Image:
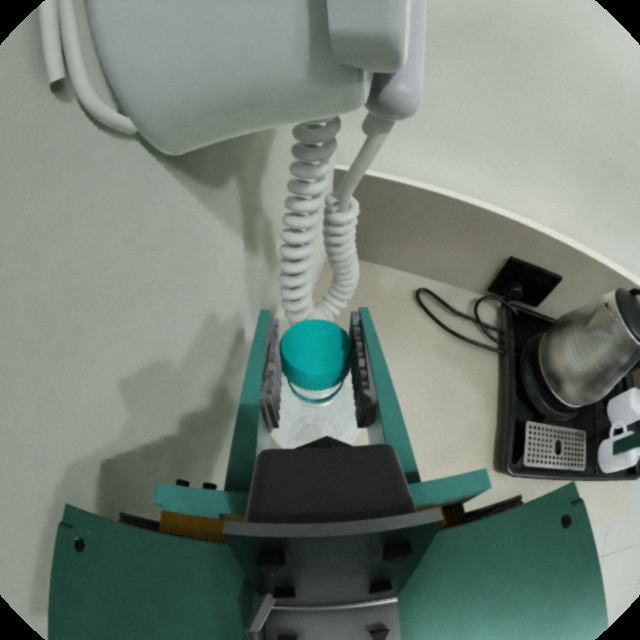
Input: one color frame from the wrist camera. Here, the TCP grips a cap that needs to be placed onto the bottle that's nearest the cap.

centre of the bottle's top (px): (316, 366)
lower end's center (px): (315, 361)
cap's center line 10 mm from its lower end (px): (315, 346)
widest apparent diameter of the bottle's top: 58 px
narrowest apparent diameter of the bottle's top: 52 px
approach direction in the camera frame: [-0.02, 0.52, 0.85]
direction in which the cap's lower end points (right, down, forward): [-0.01, 0.72, 0.70]
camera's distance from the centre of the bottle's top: 14.1 cm
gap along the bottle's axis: 1.02 cm
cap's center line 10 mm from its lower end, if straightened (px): (316, 351)

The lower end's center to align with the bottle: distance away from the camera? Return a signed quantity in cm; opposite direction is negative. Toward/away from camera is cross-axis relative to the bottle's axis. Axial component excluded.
0.18

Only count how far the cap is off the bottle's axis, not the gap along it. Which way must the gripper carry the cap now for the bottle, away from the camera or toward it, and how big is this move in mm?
Away from the camera, 1.8 mm.

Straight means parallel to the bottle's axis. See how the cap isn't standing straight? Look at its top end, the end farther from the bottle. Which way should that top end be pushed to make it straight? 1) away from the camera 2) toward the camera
2

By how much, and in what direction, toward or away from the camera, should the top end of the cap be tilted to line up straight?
14° toward the camera

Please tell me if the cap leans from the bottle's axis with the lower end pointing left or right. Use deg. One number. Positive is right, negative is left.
1
